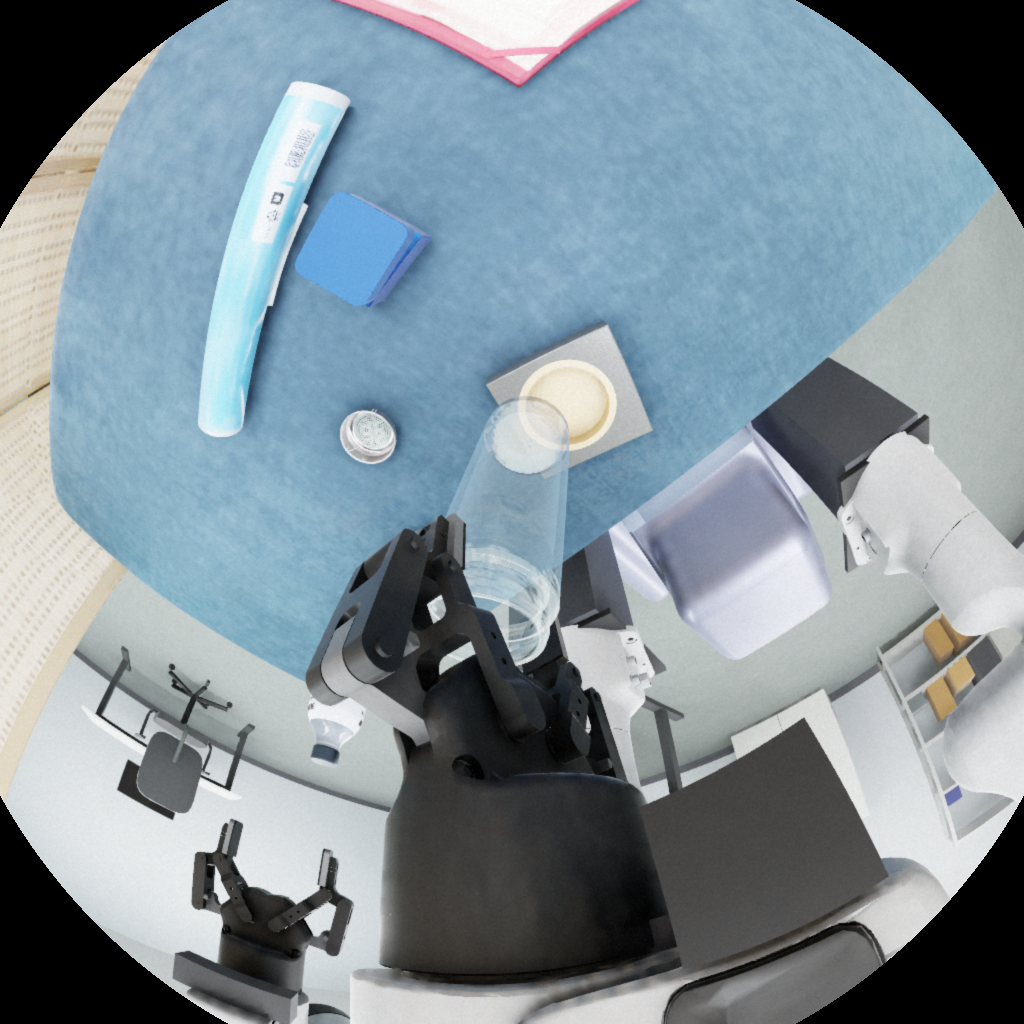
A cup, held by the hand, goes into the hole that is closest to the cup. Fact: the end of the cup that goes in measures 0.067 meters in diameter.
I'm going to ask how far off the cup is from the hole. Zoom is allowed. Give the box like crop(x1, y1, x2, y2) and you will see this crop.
crop(360, 240, 720, 600)
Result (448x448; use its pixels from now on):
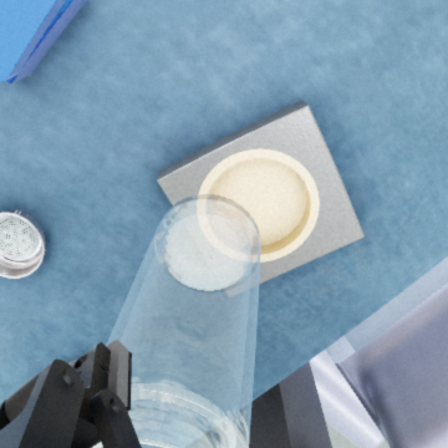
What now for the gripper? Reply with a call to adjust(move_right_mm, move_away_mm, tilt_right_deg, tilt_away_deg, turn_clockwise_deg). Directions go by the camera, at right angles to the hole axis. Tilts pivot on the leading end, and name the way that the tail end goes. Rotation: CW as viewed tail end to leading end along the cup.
adjust(35.3, -13.7, 8, 0, 0)
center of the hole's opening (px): (258, 208)
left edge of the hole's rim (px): (206, 217)
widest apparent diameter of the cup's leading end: 103 px
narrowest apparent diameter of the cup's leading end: 90 px
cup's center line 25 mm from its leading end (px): (204, 260)
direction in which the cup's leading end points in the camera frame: [0.14, -0.62, 0.77]
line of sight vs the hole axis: 23.5°
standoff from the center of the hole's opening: 7.0 mm
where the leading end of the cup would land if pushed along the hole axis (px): (208, 236)
